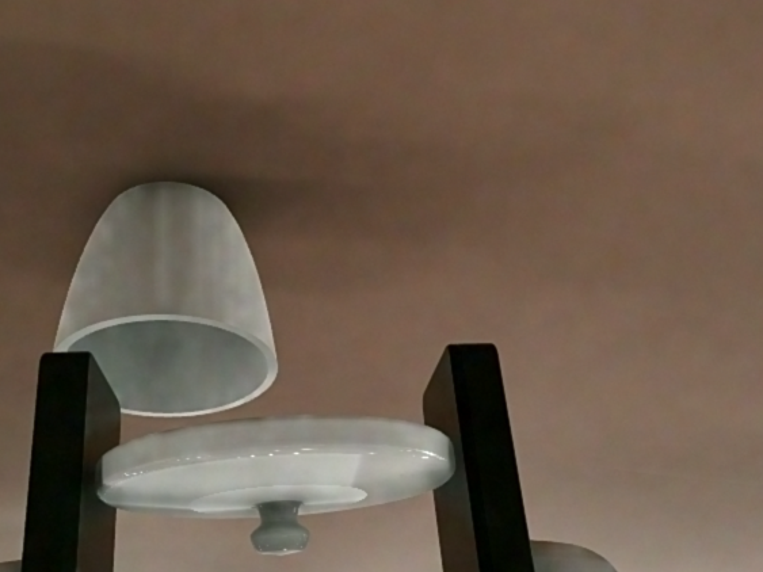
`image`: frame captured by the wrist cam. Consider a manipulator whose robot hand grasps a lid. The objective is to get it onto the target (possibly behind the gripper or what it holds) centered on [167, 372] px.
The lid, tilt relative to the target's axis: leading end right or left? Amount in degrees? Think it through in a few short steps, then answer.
Leading end at (275, 460)
10 mm back along its center line: (279, 529)
If it were straight, that would be at (279, 527)
The difference has a component of 1.6 px right
At about 7.07 px/mm, that's 1.6 / 7.07 = 0.2 mm
Its rear end leans asin(0.2 / 10) = 1° that way, so its leading end points left
Answer: left, 1°
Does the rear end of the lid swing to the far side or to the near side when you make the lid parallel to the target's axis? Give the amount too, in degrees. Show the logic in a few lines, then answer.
If it were straight, the lid would be seen about 70° from end-on
It's seen about 78° from end-on
Its rear end leans 78 - 70 = 8° to the far side, so its leading end points to the near side
Answer: near side, 8°
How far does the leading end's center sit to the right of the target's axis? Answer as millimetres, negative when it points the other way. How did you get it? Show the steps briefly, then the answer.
Leading end at (275, 460), target at (167, 372)
Gap along the axis ≈ 28.9 mm
Pushed straight on, it lands at (267, 293)
Its miss has a component of 100.4 px right
Scale that way ≈ 5.63 px/mm
Offset = 100.4 / 5.63 = 17.8 mm
Answer: 17.8
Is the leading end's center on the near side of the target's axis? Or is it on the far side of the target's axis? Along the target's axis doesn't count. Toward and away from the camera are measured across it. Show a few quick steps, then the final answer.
Leading end at (275, 460), target at (167, 372)
Gap along the axis ≈ 28.9 mm
Pushed straight on, it lands at (267, 293)
Its miss has a component of 77.4 px to the near side
Scale that way ≈ 2.76 px/mm
Offset = 77.4 / 2.76 = 28.0 mm
Answer: near side
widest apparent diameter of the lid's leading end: 357 px
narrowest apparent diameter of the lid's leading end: 77 px
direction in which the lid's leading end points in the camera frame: [-0.07, -0.94, 0.34]
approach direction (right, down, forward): [-0.06, -0.88, 0.47]
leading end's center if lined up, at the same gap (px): (163, 519)
